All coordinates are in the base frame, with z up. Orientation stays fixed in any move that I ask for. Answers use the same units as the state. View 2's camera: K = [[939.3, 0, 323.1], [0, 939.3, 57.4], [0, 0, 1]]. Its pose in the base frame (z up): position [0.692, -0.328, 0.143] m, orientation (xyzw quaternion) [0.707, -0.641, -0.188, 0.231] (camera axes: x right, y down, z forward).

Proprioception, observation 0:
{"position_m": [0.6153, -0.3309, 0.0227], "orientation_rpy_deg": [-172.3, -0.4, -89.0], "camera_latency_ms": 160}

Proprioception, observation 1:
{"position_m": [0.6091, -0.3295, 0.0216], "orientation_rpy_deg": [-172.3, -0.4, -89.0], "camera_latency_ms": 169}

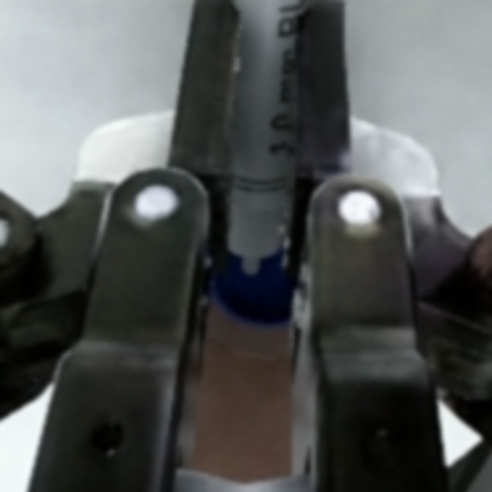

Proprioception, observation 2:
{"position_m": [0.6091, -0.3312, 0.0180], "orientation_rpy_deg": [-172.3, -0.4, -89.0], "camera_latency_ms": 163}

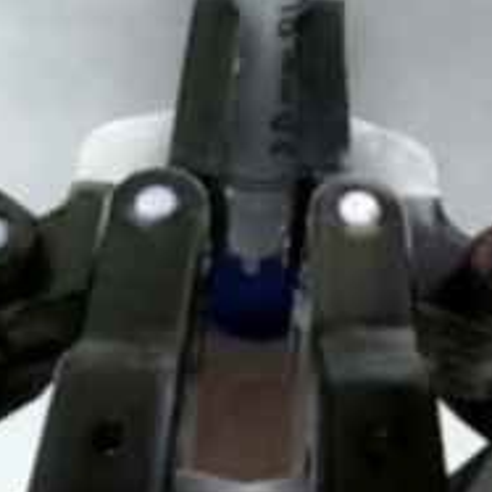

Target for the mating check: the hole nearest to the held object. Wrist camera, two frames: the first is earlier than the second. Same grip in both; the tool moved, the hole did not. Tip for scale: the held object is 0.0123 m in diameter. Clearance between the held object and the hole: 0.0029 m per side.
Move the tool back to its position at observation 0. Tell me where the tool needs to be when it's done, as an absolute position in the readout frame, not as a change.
[0.6153, -0.3309, 0.0227]
